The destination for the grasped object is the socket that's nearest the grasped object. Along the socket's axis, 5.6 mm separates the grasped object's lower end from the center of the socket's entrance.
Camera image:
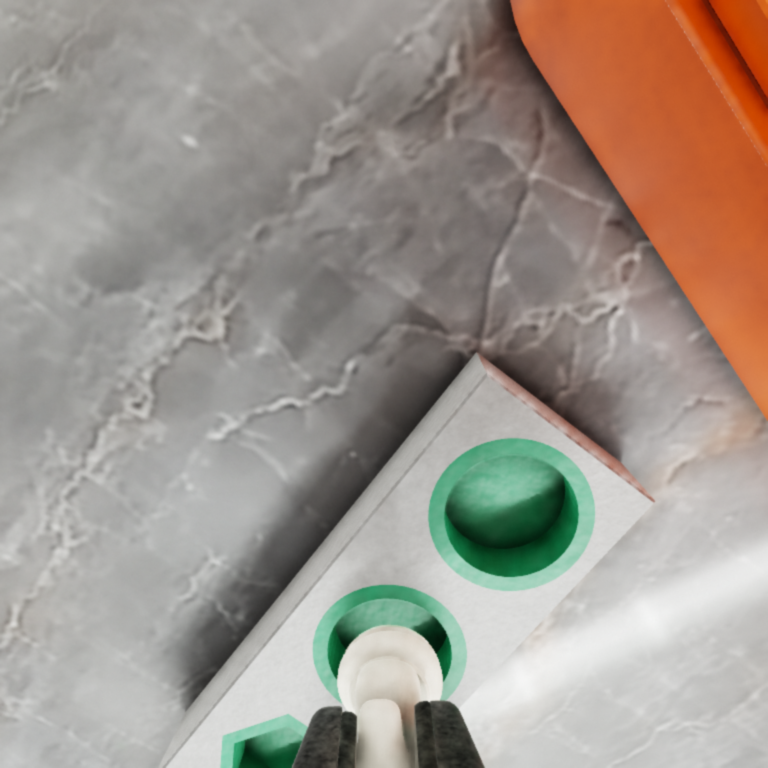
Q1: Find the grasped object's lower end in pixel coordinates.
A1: (390, 667)
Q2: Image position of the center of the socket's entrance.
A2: (389, 654)
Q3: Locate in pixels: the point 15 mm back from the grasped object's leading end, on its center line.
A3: (387, 724)
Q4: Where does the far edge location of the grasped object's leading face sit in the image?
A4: (387, 711)
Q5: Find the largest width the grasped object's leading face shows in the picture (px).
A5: 98
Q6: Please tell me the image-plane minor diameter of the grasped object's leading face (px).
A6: 89
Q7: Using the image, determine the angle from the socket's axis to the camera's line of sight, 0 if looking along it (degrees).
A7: 37
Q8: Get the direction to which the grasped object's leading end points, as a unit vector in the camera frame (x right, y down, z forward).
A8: [0.04, -0.16, 0.99]
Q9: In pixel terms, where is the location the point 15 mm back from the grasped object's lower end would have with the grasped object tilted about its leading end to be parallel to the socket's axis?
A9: (386, 730)
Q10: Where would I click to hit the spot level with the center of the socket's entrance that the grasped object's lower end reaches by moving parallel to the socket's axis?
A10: (391, 647)
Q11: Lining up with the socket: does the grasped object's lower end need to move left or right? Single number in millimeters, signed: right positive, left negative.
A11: -0.4
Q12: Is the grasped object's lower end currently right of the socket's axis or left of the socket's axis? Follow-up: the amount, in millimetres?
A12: 0.4 mm right
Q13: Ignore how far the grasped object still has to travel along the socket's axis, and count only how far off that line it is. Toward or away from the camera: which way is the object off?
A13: Toward the camera
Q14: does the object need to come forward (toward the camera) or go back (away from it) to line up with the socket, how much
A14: back, 1.5 mm
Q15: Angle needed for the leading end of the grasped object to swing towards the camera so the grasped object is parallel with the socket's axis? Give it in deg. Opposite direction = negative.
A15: 4
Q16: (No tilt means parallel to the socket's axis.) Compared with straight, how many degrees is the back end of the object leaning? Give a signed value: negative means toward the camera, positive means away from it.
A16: -4°
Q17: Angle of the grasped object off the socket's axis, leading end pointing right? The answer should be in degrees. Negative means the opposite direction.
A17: 0
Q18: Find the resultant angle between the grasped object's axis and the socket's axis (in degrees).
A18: 4
